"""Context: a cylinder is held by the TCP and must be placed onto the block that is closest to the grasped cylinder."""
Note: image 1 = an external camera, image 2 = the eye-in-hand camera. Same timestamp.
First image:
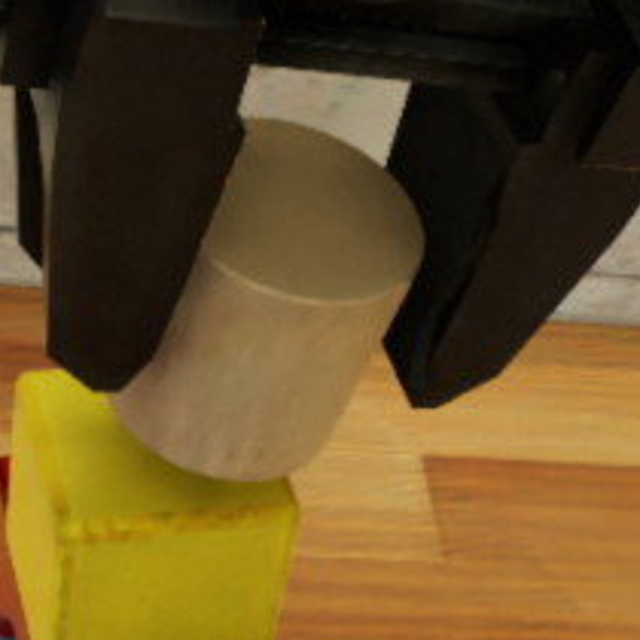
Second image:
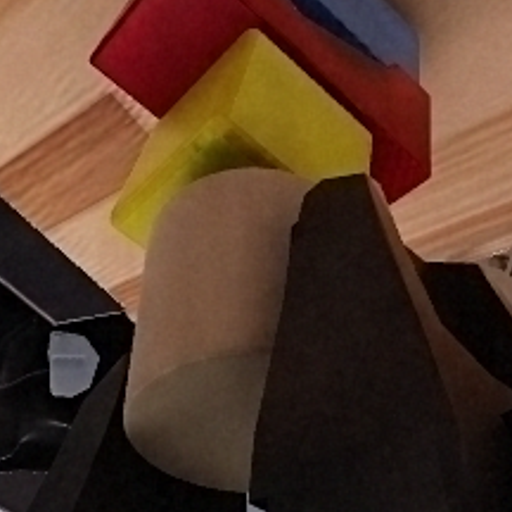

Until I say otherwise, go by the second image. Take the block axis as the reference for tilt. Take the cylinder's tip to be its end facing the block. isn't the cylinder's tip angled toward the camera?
no

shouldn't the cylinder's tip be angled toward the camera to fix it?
yes

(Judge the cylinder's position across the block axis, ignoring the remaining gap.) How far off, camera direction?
6 mm too close to the camera.

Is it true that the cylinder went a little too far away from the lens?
No

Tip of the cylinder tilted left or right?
Left

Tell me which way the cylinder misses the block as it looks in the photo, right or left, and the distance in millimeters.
Right, 4 millimeters

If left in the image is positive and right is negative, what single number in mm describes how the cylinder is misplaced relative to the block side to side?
-4 mm

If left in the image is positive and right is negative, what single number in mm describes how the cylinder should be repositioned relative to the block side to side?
+4 mm
